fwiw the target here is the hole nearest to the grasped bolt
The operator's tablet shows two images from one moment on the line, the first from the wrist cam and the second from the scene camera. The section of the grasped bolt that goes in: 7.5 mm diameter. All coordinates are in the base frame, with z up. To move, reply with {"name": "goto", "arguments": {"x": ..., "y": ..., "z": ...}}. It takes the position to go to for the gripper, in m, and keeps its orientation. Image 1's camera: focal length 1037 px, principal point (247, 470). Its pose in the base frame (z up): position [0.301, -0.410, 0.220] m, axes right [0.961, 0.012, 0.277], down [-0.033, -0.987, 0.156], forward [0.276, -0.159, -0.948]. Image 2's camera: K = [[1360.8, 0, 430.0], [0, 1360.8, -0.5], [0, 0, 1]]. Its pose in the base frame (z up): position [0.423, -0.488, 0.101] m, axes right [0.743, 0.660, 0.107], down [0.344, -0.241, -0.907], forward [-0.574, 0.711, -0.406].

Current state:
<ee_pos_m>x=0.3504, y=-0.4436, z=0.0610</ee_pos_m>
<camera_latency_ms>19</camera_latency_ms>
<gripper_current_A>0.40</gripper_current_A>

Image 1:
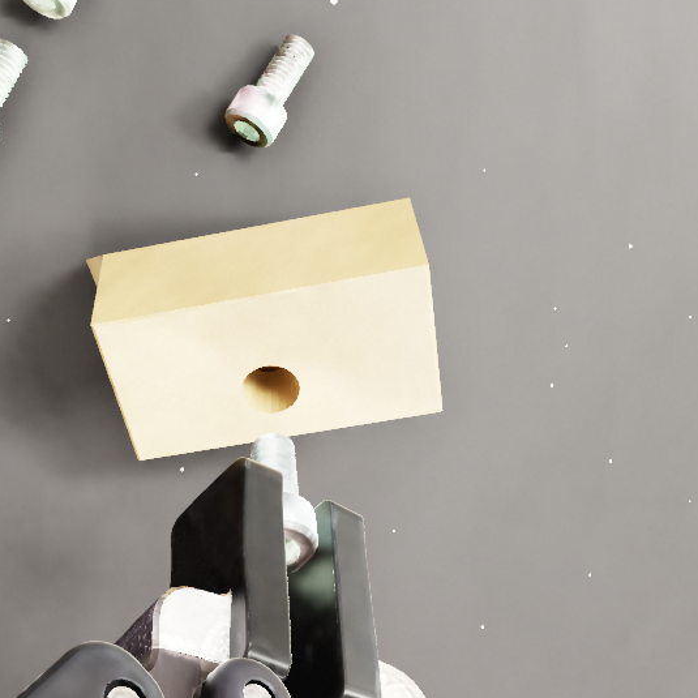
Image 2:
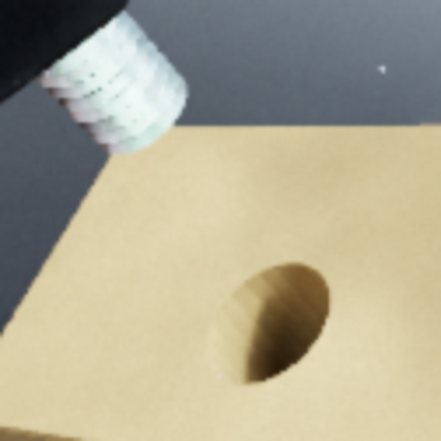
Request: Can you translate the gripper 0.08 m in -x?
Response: {"name": "goto", "arguments": {"x": 0.2704, "y": -0.4436, "z": 0.0610}}

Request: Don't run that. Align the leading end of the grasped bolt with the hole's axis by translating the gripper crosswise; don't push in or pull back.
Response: {"name": "goto", "arguments": {"x": 0.3513, "y": -0.4465, "z": 0.0594}}
